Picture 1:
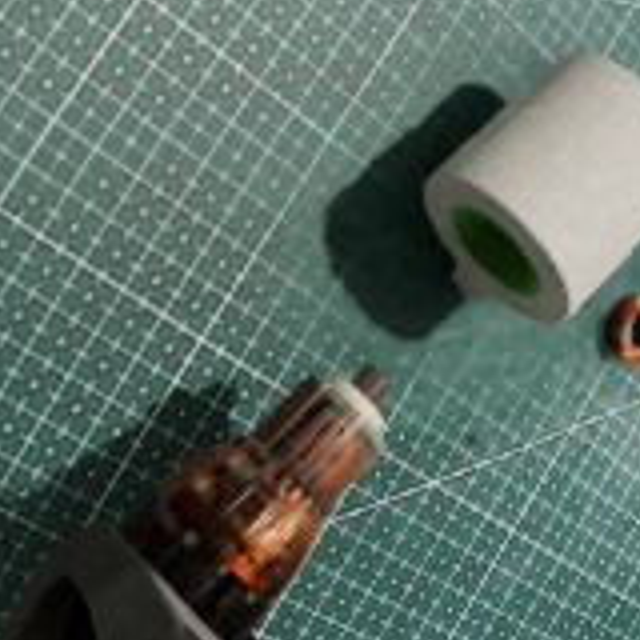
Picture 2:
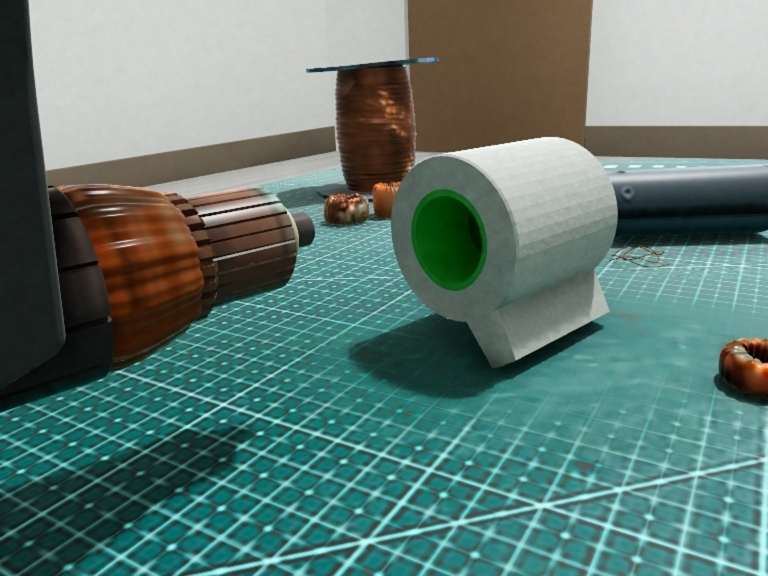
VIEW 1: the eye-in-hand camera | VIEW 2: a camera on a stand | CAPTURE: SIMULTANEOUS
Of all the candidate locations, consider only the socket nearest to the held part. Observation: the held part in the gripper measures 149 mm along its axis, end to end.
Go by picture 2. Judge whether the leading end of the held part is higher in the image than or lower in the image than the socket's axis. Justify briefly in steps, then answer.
Leading end at (305, 228), socket at (447, 241)
Gap along the axis ≈ 36.4 mm
Pushed straight in, it lands at (435, 198)
Its miss has a component of 43.7 px toward the top of the picture
Scale that way ≈ 4.35 px/mm
Offset = 43.7 / 4.35 = 10.0 mm
Answer: Higher
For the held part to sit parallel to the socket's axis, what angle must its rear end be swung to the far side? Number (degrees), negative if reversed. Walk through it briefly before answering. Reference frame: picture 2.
If it were straight, the held part would be seen about 57° from end-on
It's seen about 55° from end-on
Its rear end leans 57 - 55 = 2° to the near side, so its leading end points to the far side
Answer: 2
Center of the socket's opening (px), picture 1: (494, 251)
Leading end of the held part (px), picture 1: (381, 375)
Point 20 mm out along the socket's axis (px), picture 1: (425, 319)
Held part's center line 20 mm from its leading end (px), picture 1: (304, 454)
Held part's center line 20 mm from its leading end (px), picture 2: (212, 250)
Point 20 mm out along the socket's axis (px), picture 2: (383, 259)
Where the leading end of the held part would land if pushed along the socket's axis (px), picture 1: (514, 244)
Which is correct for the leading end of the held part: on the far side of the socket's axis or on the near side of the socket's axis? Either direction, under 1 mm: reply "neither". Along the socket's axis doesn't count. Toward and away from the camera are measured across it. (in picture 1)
Near side
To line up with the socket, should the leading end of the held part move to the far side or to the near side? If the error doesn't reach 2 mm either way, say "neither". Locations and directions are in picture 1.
Far side
